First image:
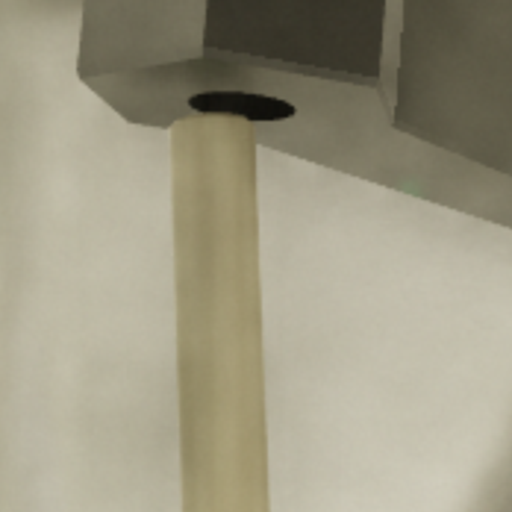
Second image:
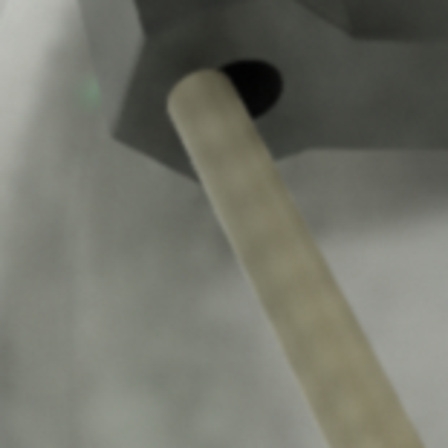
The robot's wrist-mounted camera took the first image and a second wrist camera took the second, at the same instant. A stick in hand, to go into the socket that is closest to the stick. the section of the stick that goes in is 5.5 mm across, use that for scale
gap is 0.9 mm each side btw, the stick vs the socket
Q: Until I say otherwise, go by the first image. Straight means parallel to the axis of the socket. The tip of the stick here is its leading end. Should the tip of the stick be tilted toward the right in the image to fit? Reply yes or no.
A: yes
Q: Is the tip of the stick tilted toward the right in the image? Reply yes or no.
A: no
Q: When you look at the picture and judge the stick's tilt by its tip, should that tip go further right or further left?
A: The tip should go further right.
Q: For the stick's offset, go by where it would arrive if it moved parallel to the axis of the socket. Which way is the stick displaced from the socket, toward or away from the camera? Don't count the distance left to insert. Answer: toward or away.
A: toward
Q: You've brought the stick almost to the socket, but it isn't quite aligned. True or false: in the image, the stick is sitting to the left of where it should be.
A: True
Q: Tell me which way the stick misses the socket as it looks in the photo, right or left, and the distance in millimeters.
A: Left, 2 millimeters
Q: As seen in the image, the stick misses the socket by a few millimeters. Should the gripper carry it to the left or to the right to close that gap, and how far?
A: To the right, 2 mm
